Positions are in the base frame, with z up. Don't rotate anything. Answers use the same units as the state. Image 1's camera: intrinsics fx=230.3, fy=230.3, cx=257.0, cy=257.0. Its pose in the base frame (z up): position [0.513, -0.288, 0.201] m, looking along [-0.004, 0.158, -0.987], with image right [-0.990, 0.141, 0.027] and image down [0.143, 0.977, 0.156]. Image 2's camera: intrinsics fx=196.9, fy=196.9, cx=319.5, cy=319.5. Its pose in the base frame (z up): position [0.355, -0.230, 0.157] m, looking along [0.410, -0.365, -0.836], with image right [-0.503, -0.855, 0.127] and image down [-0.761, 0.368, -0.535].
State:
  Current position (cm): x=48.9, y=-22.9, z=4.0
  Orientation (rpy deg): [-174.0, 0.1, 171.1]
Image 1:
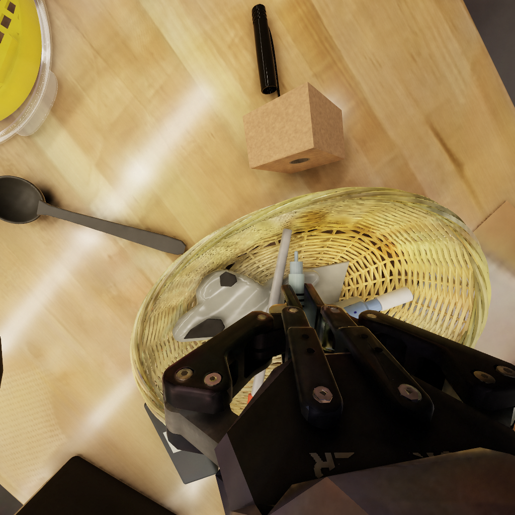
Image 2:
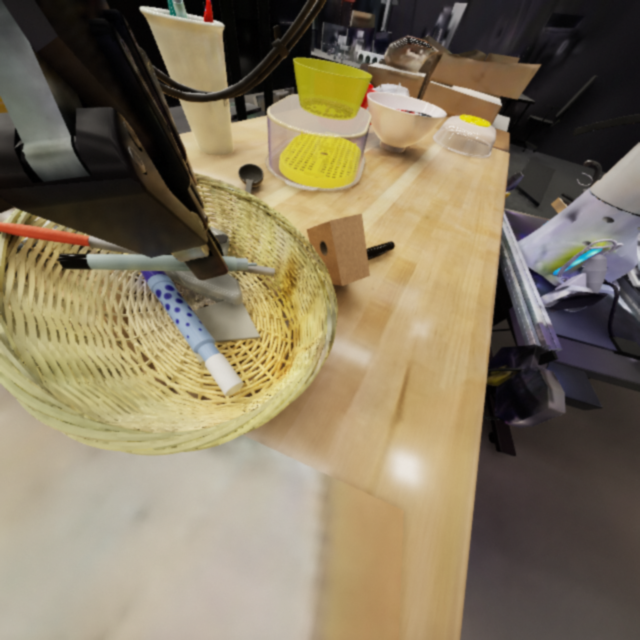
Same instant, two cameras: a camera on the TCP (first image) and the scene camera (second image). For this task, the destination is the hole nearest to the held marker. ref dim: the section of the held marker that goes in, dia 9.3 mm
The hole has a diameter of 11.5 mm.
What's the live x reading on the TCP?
48.9 cm
